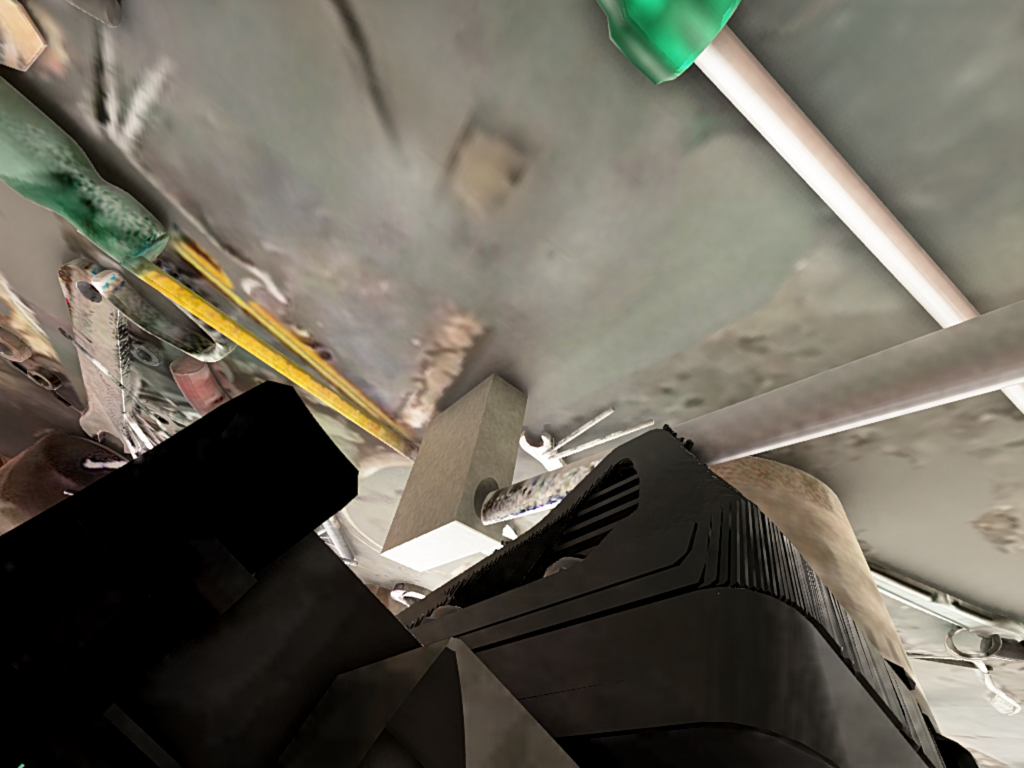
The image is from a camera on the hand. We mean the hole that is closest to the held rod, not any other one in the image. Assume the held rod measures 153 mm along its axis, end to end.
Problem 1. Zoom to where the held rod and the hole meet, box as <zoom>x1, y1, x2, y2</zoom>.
<zoom>420, 410, 560, 550</zoom>
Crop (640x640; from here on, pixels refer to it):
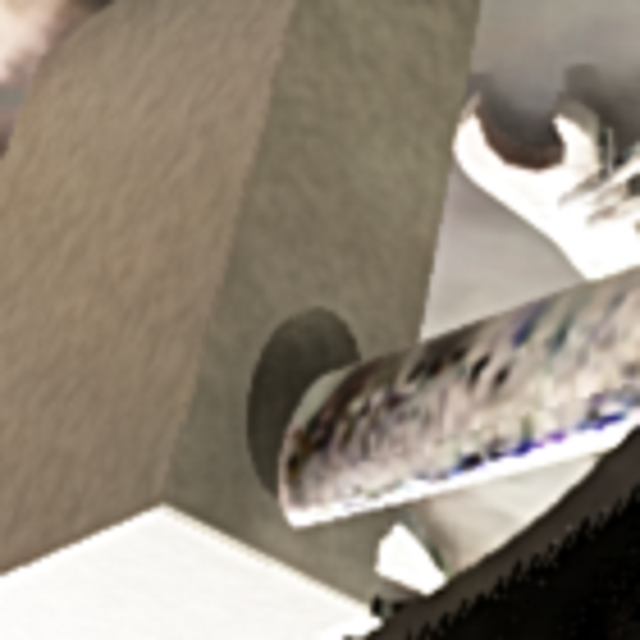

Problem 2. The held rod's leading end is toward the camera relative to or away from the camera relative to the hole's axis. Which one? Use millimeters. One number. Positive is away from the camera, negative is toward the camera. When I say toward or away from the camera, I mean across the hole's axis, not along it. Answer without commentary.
-2.5

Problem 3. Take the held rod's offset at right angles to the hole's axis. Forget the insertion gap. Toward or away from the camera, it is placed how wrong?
Too much toward the camera

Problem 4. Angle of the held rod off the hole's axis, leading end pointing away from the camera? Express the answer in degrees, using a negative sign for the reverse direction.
6

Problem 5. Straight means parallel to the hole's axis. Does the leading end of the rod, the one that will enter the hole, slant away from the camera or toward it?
away

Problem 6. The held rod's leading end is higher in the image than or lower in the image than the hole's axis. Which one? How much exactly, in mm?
lower, 3.7 mm

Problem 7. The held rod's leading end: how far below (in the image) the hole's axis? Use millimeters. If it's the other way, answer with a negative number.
3.7
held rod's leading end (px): (313, 449)
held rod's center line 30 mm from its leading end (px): (542, 377)
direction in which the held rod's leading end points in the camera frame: [-0.58, 0.38, 0.72]
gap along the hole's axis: 1.4 mm
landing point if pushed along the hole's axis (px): (303, 453)
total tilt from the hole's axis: 7°
